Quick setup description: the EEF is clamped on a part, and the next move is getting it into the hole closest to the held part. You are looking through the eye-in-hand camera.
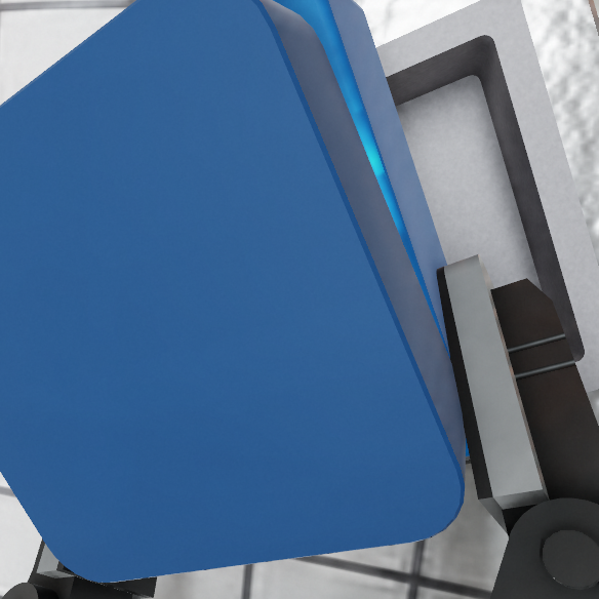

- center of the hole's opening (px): (373, 256)
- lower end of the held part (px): (264, 262)
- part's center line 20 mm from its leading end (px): (224, 292)
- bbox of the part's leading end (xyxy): [70, 1, 484, 435]
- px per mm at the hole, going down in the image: 4.6
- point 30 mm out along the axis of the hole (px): (361, 248)
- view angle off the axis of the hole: 4°
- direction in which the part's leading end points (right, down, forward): [0.33, -0.36, 0.88]
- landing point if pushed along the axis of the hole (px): (282, 264)
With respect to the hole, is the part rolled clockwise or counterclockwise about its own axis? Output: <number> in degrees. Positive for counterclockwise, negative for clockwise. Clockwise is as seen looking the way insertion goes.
1
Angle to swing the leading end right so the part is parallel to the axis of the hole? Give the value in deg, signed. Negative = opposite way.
-5
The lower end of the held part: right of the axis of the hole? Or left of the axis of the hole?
left
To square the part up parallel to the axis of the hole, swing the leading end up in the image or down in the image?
down
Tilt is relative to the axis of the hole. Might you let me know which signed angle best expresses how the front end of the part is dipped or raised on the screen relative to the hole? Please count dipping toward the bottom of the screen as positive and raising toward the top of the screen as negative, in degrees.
-16°
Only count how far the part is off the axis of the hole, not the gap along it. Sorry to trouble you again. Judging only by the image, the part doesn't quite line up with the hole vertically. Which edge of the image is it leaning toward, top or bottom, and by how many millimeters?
Bottom, 2 mm
